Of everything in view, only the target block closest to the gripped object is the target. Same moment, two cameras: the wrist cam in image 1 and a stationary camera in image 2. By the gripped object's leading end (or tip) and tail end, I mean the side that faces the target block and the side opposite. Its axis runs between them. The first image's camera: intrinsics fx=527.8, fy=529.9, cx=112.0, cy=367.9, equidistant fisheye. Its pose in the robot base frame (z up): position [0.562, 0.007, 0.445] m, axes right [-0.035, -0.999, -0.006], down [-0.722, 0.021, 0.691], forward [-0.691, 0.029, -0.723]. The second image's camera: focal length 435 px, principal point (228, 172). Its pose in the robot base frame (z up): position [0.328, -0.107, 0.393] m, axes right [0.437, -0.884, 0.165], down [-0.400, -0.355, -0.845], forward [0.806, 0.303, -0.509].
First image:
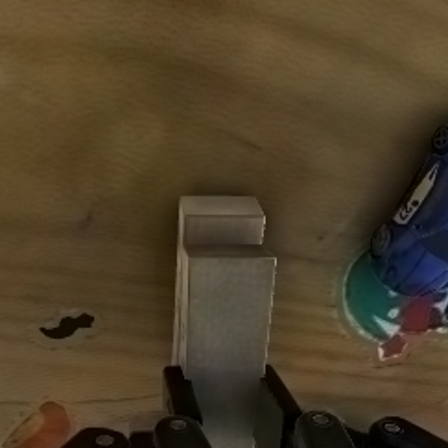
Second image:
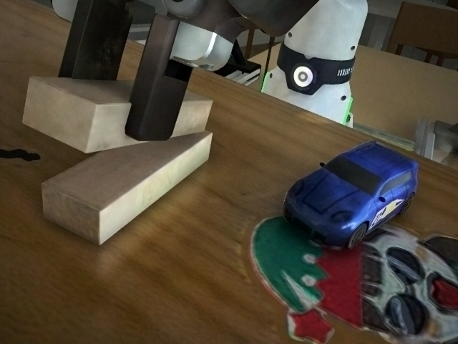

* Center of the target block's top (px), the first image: (215, 316)
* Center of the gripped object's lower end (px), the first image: (216, 356)
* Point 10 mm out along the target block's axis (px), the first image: (219, 336)
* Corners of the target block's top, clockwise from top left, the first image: (182, 214), (267, 215), (238, 394), (173, 396)
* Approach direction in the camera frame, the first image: [0.01, -0.69, 0.72]
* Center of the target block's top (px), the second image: (140, 153)
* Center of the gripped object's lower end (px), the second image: (130, 128)
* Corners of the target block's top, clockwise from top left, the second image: (38, 182), (166, 114), (214, 132), (100, 212)
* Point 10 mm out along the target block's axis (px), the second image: (142, 130)
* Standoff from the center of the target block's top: 12.9 mm
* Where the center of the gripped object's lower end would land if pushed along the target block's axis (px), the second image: (128, 158)
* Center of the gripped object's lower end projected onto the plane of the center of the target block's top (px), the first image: (211, 331)
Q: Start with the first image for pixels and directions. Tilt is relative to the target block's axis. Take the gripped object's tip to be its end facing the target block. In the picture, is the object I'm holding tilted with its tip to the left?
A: Yes
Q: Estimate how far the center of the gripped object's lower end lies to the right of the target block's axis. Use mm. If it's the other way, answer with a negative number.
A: -2.4
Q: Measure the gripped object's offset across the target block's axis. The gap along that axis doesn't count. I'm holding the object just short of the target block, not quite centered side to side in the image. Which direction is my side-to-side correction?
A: Rightward.
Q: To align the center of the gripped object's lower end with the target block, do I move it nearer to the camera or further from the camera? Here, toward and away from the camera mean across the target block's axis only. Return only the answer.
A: Nearer
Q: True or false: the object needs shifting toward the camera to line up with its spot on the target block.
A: True
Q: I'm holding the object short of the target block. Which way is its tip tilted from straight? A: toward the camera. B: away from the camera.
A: B
